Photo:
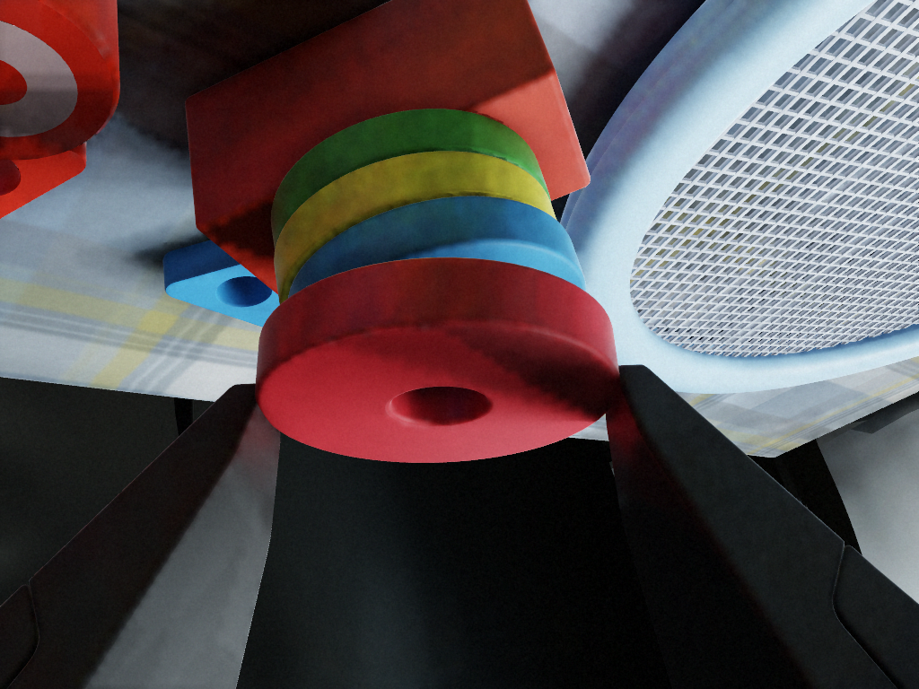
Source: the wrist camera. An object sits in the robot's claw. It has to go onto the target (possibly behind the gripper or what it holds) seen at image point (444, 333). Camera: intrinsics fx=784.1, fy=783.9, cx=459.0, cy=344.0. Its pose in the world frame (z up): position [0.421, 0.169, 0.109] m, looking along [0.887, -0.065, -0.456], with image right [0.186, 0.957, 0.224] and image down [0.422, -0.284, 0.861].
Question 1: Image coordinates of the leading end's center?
(437, 349)
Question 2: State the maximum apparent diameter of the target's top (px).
300 px
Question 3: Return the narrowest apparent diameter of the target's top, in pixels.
145 px
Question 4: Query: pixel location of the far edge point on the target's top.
(458, 392)
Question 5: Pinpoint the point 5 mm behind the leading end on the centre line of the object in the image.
(438, 386)
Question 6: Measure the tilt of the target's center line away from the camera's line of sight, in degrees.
62°
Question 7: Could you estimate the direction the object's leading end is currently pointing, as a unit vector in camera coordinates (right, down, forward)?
[-0.04, -0.89, 0.45]
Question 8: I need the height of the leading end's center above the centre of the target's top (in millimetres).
9.5 mm
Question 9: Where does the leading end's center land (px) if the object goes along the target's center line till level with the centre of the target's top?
(422, 287)
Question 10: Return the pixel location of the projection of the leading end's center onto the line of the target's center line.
(458, 390)
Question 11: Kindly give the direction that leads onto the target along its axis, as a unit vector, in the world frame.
[0.00, 0.00, -1.00]
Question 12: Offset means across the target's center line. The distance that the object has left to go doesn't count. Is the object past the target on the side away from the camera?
No
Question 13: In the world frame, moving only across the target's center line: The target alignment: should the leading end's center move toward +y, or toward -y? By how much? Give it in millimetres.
+y, 0.1 mm
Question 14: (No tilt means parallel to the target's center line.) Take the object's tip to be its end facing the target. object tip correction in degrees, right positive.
-11
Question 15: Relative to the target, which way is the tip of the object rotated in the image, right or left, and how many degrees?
Right, 11 degrees
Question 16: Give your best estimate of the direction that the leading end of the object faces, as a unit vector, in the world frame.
[0.01, 0.18, -0.98]
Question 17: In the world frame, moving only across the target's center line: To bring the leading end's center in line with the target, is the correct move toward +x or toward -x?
+x
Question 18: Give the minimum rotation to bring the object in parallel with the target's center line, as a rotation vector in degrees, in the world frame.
[-11, 1, 0]
